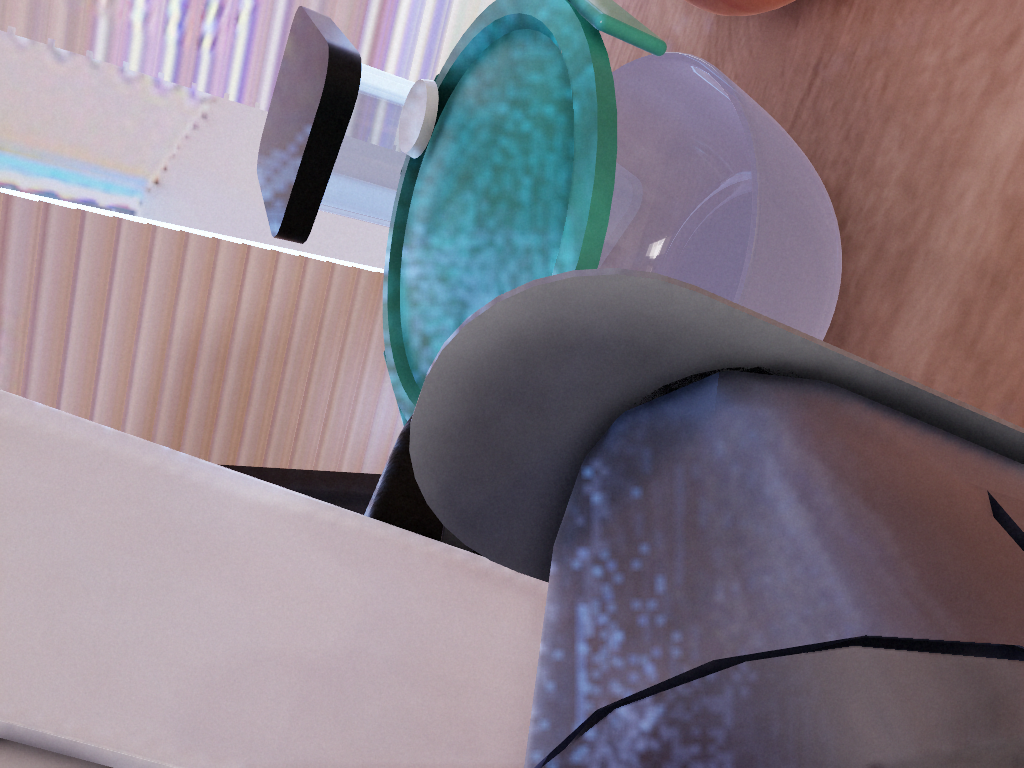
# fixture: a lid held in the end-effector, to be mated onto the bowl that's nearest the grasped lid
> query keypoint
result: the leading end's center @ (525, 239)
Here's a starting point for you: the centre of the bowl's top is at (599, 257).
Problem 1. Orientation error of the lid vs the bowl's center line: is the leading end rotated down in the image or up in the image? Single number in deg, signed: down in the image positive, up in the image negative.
-0.7
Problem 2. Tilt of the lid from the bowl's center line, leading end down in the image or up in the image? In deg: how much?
up, 0.7°
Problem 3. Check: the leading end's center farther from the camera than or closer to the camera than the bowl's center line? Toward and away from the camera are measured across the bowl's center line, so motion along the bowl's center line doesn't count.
farther
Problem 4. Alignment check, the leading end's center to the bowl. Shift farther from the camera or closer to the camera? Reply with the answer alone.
closer
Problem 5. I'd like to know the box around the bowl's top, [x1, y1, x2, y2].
[500, 51, 758, 456]
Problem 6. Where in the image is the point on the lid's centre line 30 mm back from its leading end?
(445, 219)
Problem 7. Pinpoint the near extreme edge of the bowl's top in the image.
(743, 295)
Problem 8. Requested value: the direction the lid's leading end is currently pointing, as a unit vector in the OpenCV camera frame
[0.86, 0.11, 0.50]
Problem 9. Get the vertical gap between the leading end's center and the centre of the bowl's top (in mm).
26.7 mm
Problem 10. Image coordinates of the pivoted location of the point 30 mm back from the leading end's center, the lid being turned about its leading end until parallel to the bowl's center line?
(445, 218)
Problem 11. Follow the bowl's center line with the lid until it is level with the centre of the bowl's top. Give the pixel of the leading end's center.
(589, 256)
